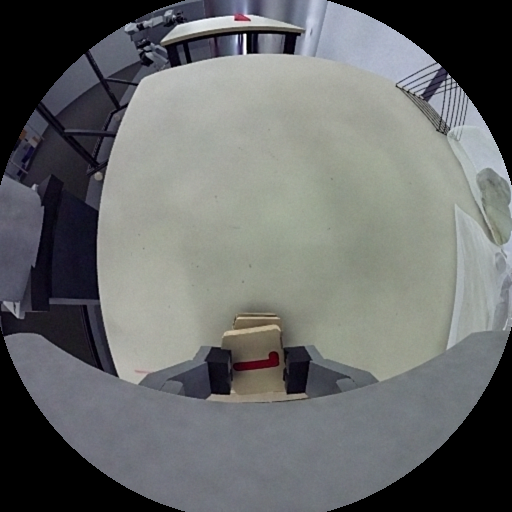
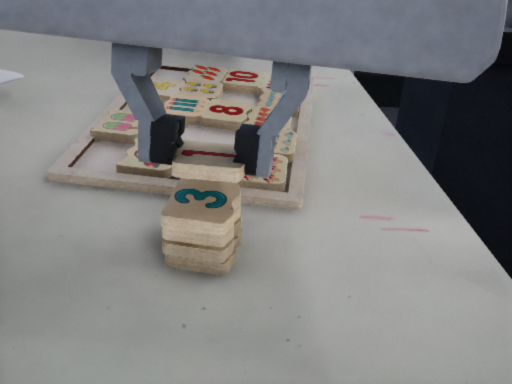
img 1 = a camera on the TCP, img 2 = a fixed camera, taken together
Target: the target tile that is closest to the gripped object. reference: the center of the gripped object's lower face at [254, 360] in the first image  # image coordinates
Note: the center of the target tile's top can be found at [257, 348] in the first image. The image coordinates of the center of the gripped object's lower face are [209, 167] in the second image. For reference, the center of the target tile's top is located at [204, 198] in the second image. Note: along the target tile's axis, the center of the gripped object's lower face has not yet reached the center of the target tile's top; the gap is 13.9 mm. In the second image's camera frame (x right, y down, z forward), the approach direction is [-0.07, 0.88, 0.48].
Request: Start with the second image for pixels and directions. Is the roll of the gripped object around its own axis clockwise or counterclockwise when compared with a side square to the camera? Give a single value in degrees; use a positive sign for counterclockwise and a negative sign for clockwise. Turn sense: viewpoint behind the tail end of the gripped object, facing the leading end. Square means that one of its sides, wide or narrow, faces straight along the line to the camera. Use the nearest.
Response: -1
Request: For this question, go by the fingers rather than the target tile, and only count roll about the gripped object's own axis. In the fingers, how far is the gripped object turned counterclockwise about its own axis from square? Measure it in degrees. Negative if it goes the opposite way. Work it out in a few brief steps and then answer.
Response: Across its leading end, its midline runs from [175, 164] to [244, 170]
Square in the fingers, that would run from [176, 162] to [243, 171]
So it's rolled about 9° counterclockwise
Answer: 9
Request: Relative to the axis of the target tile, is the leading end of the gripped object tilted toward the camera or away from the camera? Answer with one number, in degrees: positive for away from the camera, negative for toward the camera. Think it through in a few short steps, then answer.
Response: If it were straight, the gripped object would be seen about 64° from end-on
It's seen about 73° from end-on
Its tail end leans 73 - 64 = 9° away from the camera, so its leading end points toward the camera
Answer: -9
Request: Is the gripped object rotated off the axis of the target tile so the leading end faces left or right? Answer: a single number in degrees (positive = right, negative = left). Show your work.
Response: Leading end at [209, 167]
10 mm back along its center line: [211, 143]
If it were straight, that would be at [210, 144]
The difference has a component of 1.0 px right
At about 2.5 px/mm, that's 1.0 / 2.5 = 0.4 mm
Its tail end leans asin(0.4 / 10) = 2° that way, so its leading end points left
Answer: -2
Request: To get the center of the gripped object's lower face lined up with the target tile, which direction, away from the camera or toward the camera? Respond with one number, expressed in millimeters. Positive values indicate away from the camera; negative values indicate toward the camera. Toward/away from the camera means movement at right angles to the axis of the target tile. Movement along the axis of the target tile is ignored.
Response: -1.4
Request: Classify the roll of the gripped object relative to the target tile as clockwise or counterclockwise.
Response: Counterclockwise
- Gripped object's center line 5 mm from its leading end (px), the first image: [254, 365]
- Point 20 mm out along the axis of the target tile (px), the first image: [258, 361]
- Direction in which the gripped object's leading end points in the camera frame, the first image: [-0.01, 0.03, 1.00]
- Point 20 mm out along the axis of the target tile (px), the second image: [205, 154]
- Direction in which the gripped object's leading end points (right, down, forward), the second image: [-0.10, 0.94, 0.32]
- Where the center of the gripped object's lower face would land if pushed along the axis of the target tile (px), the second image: [208, 196]
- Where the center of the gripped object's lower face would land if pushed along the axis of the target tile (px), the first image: [254, 351]
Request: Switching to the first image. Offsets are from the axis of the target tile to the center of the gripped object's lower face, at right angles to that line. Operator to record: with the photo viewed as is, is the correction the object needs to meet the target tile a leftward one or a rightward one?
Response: Rightward
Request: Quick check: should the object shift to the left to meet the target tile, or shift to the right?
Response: It should shift to the right.
